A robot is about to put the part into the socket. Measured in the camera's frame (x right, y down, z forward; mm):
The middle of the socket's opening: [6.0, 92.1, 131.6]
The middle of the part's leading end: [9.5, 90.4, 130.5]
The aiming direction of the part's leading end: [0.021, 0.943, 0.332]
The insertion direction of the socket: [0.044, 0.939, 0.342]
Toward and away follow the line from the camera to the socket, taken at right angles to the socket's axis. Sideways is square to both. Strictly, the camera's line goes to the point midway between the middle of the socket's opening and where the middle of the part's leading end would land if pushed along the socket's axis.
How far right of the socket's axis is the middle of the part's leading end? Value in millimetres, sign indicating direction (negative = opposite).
3.6

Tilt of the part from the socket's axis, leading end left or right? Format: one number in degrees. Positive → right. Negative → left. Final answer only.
-1

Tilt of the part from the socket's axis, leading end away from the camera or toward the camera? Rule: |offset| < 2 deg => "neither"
neither

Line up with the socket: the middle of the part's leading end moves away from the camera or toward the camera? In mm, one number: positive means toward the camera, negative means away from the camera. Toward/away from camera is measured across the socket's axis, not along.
-0.4
